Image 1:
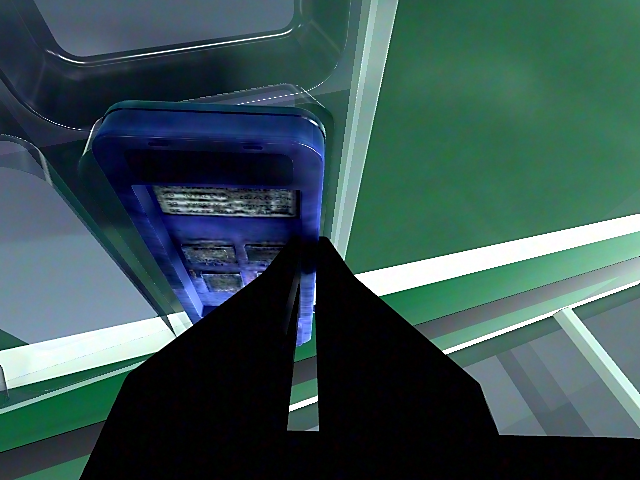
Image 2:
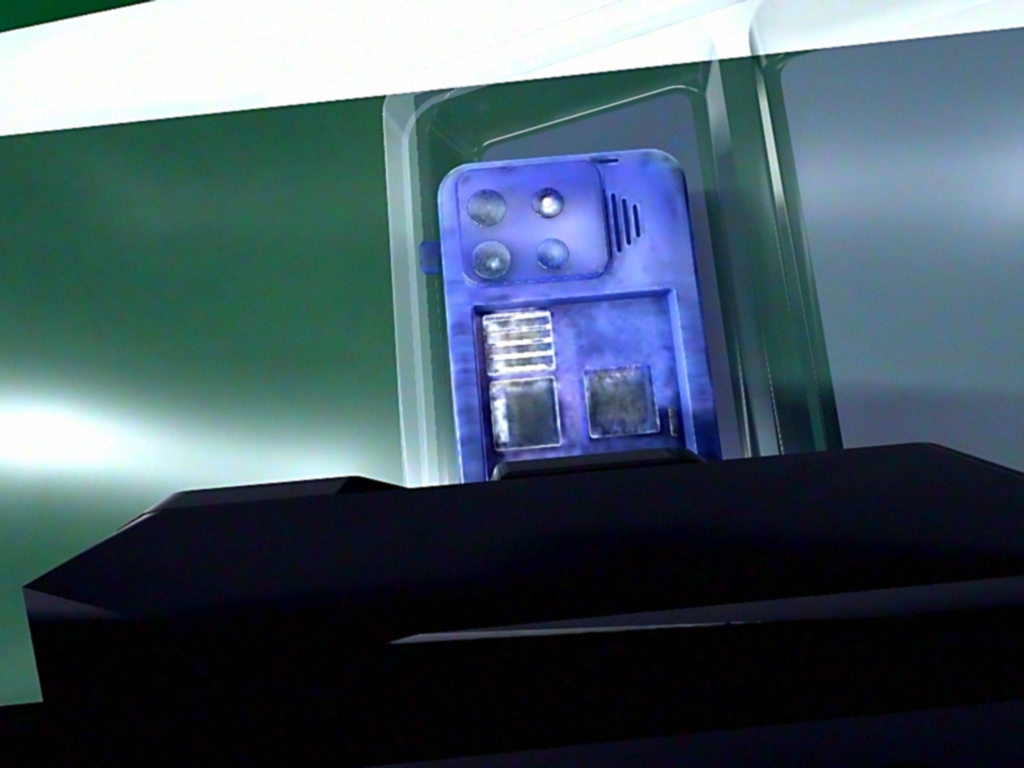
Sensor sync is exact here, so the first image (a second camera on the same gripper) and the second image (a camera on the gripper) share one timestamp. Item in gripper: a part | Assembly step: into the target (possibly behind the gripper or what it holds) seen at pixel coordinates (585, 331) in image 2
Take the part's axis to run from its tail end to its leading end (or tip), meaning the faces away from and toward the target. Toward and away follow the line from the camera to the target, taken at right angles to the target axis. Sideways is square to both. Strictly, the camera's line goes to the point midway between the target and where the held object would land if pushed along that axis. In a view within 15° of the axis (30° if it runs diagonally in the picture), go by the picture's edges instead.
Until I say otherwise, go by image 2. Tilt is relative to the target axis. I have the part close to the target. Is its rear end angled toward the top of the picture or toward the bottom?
Top
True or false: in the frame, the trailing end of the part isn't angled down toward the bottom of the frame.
True
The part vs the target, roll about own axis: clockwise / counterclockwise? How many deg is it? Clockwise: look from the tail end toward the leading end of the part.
0 deg
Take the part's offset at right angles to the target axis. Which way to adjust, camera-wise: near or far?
Far.
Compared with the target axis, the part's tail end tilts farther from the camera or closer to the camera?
closer
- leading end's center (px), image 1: [251, 250]
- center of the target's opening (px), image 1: [244, 258]
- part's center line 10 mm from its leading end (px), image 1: [248, 273]
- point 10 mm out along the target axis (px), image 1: [249, 276]
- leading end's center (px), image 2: [571, 452]
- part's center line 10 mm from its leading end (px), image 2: [575, 452]
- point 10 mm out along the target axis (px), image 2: [575, 323]
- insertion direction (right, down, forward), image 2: [0.36, 0.12, 0.93]
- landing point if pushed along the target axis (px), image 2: [589, 453]
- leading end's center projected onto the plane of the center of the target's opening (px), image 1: [240, 217]
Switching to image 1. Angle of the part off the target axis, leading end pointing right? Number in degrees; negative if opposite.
21
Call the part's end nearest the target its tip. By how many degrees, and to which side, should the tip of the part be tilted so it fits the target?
21° to the left
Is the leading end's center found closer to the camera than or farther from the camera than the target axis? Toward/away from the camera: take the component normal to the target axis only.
closer
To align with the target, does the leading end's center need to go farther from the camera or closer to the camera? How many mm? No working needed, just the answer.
31.2 mm farther
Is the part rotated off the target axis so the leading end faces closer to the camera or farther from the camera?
farther
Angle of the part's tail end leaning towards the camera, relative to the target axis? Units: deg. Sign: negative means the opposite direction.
3
